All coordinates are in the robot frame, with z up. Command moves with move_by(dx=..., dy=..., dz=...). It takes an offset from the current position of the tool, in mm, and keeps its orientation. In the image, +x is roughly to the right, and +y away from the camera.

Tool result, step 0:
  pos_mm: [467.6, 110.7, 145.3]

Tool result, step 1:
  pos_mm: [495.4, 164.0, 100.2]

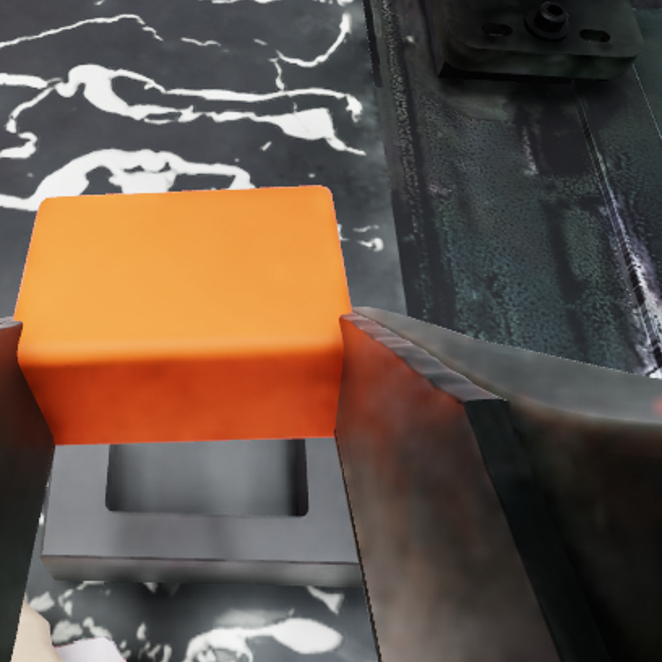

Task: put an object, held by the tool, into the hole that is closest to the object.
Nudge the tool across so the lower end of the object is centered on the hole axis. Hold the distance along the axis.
move_by(dx=5.7, dy=7.3, dz=0.0)
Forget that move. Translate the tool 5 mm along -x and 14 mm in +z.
move_by(dx=-5.0, dy=0.0, dz=14.0)
